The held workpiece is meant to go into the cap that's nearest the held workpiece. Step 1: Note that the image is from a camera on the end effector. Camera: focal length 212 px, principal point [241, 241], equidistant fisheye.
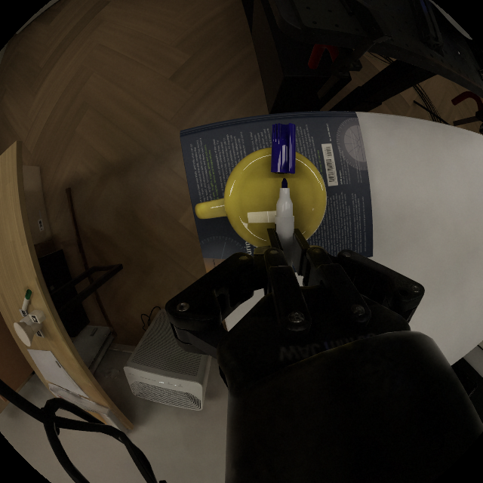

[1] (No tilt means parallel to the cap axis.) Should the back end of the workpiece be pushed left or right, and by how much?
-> Left, 3°
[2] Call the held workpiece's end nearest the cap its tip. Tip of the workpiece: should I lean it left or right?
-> Right.
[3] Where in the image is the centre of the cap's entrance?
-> [280, 173]
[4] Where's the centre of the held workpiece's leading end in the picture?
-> [284, 178]
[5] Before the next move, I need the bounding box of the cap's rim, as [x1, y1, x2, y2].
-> [272, 172, 289, 173]
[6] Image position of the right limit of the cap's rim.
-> [289, 173]
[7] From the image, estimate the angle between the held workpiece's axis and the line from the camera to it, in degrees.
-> 87°
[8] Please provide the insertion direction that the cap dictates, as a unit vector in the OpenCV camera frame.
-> [0.03, -0.96, -0.26]
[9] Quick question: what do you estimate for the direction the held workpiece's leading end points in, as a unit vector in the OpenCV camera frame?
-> [-0.02, -0.97, -0.25]
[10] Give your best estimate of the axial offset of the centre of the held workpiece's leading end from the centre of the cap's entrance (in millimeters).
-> 3.7 mm
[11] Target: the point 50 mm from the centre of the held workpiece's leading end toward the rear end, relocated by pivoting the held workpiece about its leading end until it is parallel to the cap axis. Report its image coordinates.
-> [280, 243]
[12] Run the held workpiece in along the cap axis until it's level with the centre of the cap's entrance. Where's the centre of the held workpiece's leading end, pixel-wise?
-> [284, 173]
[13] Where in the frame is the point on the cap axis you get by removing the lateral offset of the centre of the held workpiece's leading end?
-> [280, 177]
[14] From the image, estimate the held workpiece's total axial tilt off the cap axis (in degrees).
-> 3°
